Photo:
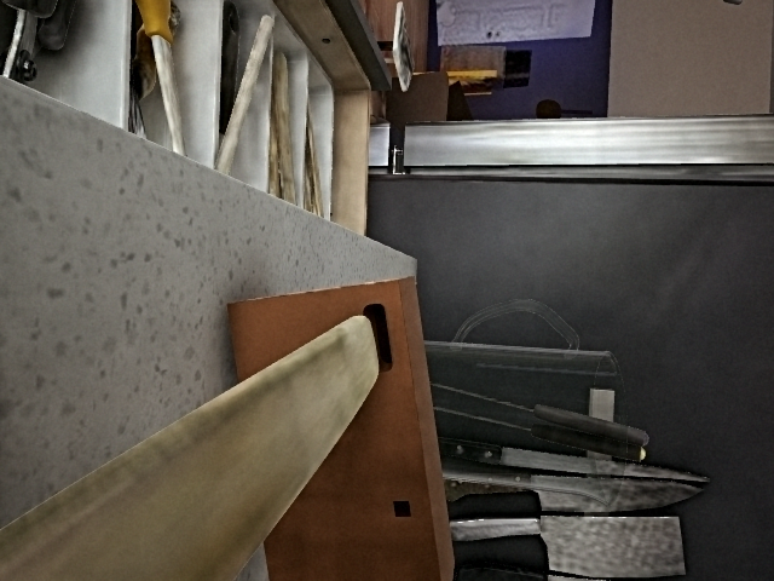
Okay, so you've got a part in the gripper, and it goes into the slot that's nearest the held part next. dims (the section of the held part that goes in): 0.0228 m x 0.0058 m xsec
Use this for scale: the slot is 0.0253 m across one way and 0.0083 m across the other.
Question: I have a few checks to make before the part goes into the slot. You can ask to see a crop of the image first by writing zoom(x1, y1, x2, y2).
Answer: zoom(240, 270, 430, 460)
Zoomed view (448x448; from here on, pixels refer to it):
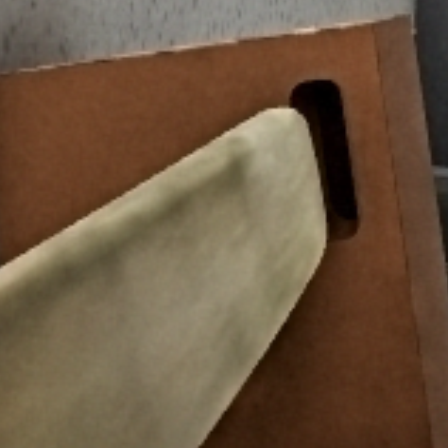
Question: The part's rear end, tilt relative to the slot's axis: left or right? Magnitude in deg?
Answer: 1 degree right
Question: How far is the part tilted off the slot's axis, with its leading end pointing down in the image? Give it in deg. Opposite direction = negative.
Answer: -3
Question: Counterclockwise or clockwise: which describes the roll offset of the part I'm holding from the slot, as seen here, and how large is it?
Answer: Counterclockwise, 2°.
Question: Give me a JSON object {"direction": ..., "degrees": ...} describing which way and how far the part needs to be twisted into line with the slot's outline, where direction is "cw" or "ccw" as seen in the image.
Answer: {"direction": "cw", "degrees": 2}
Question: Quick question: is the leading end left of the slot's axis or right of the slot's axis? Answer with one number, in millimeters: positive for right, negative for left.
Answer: 1
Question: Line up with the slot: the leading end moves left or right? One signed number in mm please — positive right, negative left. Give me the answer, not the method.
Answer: -1
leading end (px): (303, 174)
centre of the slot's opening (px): (324, 161)
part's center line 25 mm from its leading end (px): (256, 220)
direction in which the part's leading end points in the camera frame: [0.19, -0.11, 0.98]
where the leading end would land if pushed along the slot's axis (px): (327, 157)
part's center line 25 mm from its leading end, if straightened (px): (253, 210)
